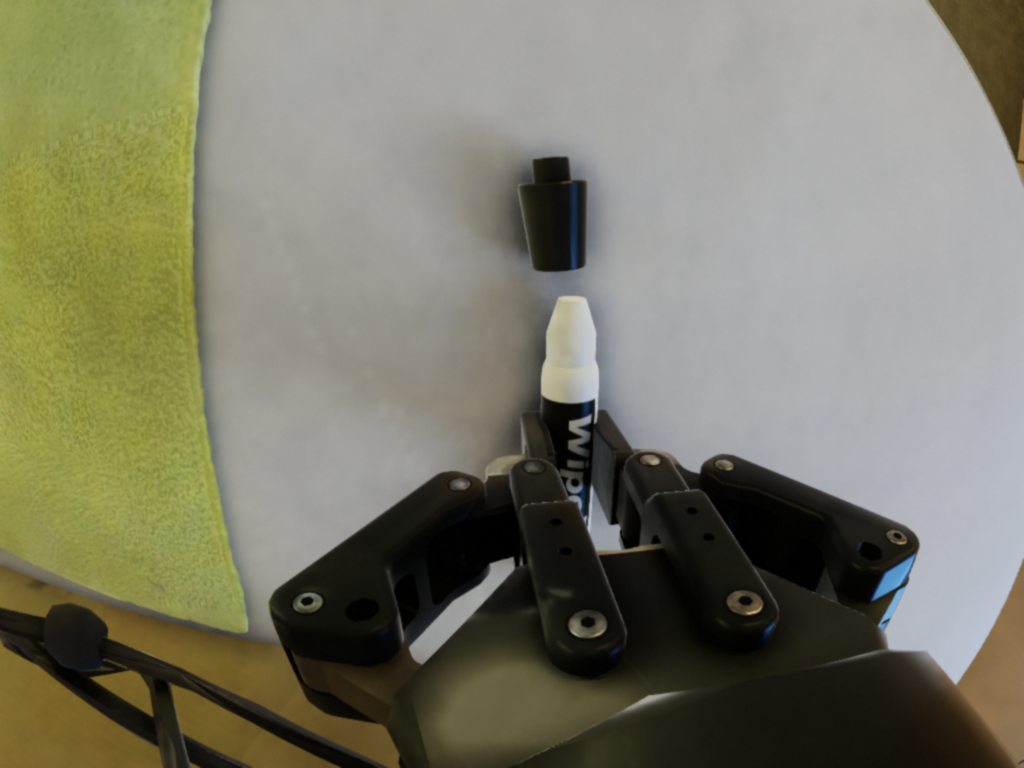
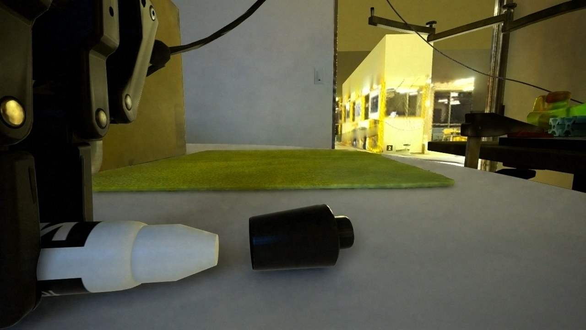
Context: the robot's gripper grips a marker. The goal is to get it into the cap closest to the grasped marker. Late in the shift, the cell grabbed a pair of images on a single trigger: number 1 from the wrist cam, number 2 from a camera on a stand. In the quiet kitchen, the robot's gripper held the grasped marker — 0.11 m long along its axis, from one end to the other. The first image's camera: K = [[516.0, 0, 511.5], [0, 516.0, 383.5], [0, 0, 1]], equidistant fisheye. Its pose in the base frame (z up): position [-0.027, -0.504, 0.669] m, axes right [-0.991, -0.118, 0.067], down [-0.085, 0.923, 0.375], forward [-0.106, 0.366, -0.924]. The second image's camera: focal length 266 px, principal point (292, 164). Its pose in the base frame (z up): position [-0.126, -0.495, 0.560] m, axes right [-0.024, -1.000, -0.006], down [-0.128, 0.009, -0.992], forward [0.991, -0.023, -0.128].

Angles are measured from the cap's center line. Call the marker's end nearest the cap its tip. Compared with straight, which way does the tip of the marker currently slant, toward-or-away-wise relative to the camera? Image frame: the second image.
Toward the camera

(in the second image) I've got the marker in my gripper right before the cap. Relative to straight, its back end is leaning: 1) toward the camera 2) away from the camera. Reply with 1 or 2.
2

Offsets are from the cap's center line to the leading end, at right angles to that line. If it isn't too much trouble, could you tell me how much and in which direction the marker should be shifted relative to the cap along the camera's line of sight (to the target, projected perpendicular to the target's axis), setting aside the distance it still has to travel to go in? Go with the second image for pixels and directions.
2.9 mm away from the camera

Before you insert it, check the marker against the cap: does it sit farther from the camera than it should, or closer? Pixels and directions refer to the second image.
Closer

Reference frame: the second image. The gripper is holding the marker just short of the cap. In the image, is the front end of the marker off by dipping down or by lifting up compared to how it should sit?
down
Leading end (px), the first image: (572, 298)
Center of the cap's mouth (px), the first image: (559, 265)
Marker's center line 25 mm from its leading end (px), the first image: (569, 381)
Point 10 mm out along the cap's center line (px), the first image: (561, 299)
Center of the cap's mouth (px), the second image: (252, 243)
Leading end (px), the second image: (216, 249)
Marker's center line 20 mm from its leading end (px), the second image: (137, 253)
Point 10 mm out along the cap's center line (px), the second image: (216, 247)
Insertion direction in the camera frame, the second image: [0.97, -0.05, 0.23]
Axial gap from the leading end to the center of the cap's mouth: 9.8 mm
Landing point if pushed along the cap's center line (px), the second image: (253, 245)
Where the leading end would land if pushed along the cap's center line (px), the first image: (569, 264)
